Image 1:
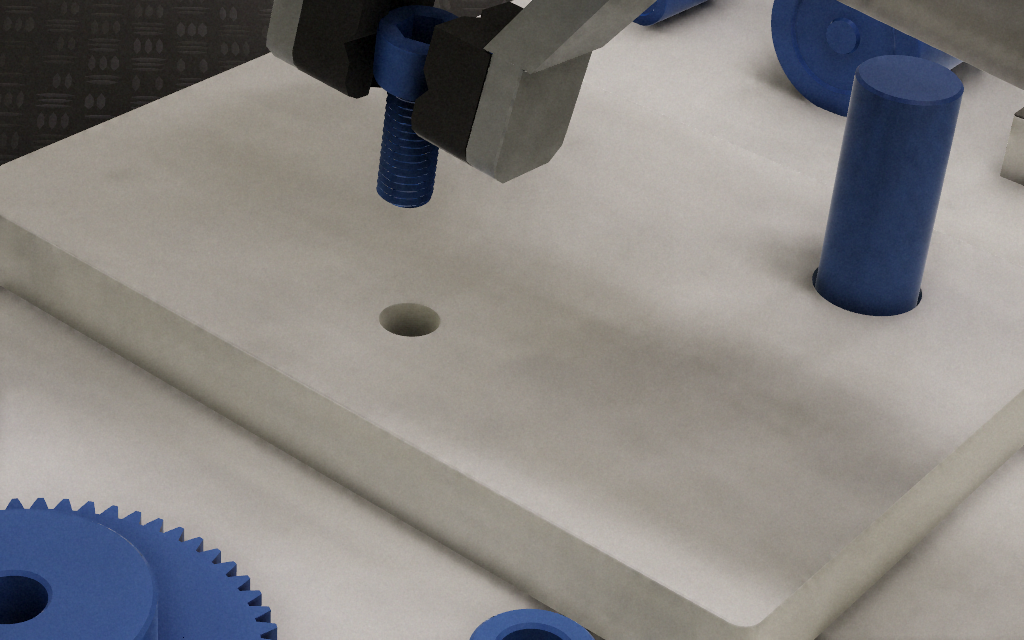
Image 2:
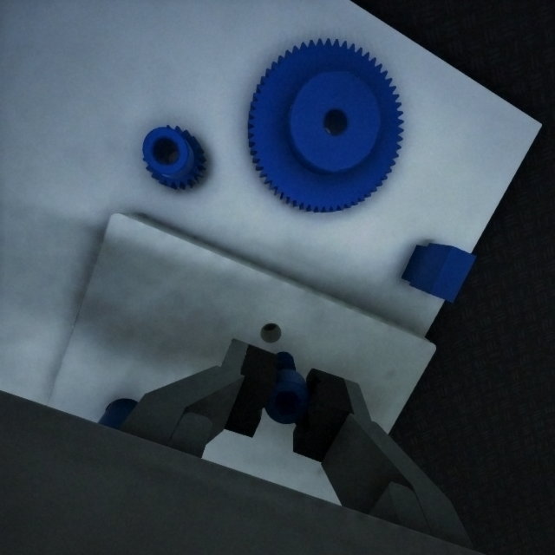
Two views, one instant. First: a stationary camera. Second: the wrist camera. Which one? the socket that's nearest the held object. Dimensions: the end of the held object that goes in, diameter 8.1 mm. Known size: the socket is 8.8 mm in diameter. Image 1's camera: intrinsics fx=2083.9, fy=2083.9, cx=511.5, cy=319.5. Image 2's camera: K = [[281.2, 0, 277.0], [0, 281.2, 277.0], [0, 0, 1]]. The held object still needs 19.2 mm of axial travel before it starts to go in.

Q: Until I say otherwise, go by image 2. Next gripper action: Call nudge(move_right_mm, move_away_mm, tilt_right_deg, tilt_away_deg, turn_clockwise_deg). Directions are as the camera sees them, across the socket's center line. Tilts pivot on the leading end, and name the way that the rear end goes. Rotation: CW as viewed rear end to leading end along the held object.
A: nudge(-2.1, -3.6, 3, 7, 0)
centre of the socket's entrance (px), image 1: (409, 318)
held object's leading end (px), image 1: (404, 192)
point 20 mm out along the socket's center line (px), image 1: (417, 201)
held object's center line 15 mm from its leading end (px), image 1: (415, 106)
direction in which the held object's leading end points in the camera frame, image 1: [-0.13, 0.76, 0.63]
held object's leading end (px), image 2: (282, 361)
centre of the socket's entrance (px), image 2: (271, 333)
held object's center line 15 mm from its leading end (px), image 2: (284, 380)
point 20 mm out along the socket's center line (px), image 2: (275, 355)
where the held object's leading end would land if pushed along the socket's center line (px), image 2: (277, 339)
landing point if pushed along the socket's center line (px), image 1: (397, 304)
